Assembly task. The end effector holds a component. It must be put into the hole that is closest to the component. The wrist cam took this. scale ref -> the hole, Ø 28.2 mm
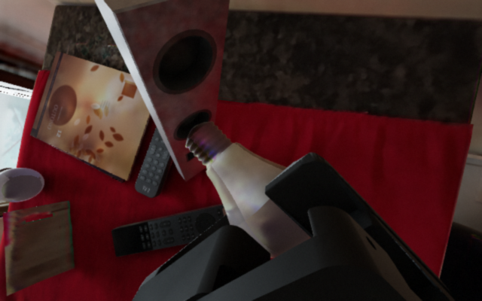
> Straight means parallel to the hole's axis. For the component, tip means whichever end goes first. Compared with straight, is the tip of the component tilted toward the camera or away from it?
The tip is tilted 7° toward the camera.

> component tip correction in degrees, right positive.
5

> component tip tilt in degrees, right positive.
-5

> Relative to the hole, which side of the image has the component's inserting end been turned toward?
Left

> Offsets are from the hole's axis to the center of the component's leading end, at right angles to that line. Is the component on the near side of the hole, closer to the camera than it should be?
Yes

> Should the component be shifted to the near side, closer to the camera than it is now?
No
